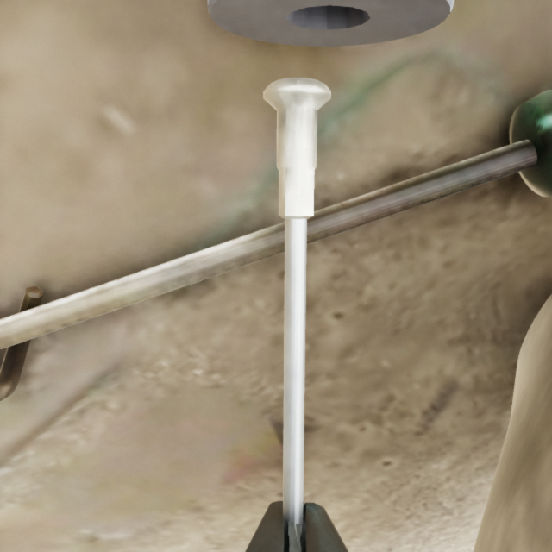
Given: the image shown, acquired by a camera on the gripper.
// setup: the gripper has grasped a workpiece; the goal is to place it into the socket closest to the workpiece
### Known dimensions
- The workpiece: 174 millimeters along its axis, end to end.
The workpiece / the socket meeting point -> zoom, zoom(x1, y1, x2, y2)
zoom(180, 0, 500, 320)
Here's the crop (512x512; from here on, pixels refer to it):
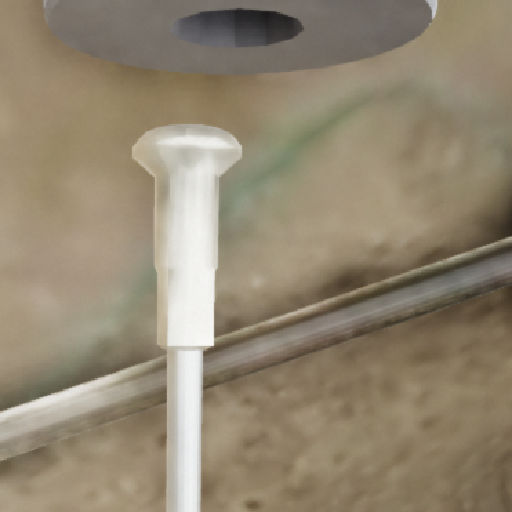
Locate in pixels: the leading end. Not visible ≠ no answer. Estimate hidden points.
(187, 128)
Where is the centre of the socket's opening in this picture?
(236, 29)
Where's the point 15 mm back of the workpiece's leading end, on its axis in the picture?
(185, 307)
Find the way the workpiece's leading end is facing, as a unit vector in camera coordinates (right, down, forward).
[0.00, -0.99, -0.16]
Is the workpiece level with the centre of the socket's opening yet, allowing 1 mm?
No
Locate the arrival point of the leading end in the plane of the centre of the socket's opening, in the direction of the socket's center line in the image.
(188, 40)
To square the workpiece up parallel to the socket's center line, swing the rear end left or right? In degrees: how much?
1° left
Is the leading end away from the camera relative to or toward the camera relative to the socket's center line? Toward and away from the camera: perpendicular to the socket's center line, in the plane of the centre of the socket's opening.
Away
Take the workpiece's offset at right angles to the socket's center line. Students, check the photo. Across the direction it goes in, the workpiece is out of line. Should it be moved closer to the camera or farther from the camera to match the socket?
Closer
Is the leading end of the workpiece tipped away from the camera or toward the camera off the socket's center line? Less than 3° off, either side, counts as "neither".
neither
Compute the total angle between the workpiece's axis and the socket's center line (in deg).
1
